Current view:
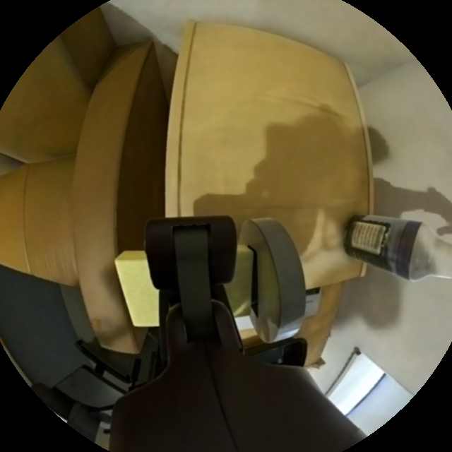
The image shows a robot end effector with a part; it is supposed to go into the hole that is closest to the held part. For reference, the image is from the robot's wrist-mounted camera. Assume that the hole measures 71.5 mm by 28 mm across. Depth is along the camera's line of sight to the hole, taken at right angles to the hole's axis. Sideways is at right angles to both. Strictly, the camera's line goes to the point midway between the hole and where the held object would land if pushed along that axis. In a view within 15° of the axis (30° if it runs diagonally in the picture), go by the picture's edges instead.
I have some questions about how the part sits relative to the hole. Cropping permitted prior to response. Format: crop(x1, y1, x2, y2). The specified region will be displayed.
crop(110, 170, 300, 360)
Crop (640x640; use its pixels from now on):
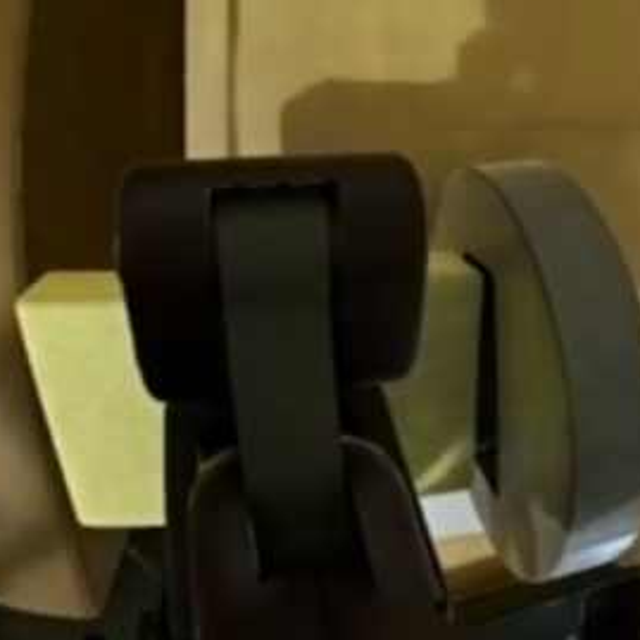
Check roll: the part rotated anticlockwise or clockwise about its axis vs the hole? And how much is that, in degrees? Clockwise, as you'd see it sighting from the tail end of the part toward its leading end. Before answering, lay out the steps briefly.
Across its leading end, its midline runs from (462,468) to (470,261)
Matched to the hole, that would run from (463,469) to (469,260)
So it's rolled about 1° clockwise
Answer: 1 degree clockwise
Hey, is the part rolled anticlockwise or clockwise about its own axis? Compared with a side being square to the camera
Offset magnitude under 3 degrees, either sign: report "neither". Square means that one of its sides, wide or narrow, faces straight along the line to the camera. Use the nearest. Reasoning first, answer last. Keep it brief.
Across its leading end, its midline runs from (462,468) to (470,261)
Square to the camera, that would run from (483,487) to (449,260)
So it's rolled about 29° clockwise
Answer: clockwise
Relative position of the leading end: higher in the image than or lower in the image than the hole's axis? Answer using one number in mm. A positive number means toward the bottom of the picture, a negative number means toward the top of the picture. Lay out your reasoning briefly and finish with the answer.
Leading end at (466,373), hole at (481,378)
Gap along the axis ≈ 4.8 mm
Pushed straight in, it lands at (483,370)
Its miss has a component of 7.3 px toward the top of the picture
Scale that way ≈ 3.46 px/mm
Offset = 7.3 / 3.46 = 2.1 mm
Answer: -2.1
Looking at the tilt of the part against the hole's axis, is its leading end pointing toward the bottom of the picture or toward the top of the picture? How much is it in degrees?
1 degree down
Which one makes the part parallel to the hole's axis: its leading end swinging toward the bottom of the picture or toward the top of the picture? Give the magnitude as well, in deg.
1 degree up
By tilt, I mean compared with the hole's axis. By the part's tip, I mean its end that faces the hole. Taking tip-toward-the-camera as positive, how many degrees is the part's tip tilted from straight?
-7 degrees
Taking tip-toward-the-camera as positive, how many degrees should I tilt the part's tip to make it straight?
7 degrees
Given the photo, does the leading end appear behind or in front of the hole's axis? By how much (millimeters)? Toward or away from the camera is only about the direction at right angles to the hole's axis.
Hard to tell from this view: probably between 11.0 mm in front and 0.0 mm. I'd look again from closer, or from another side.
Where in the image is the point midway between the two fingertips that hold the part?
(263,368)
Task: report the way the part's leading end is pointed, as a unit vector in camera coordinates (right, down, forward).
[0.97, -0.05, 0.25]
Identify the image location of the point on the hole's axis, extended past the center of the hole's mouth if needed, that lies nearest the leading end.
(465,381)
